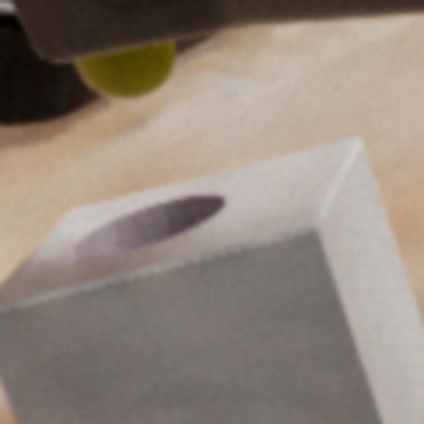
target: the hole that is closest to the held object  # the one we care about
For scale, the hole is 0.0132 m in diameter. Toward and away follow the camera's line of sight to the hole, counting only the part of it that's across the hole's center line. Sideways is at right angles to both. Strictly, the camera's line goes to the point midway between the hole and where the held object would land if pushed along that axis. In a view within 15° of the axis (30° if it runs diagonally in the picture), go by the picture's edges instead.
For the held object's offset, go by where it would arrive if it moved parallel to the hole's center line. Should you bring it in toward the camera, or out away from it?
Out away from it

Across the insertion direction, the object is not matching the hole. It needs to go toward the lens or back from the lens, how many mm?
Back from the lens, 7.0 mm.

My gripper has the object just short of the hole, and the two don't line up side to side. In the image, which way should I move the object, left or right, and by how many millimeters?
Left, 2.9 mm

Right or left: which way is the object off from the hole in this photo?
It's off to the right.

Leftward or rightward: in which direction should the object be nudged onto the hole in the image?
Leftward
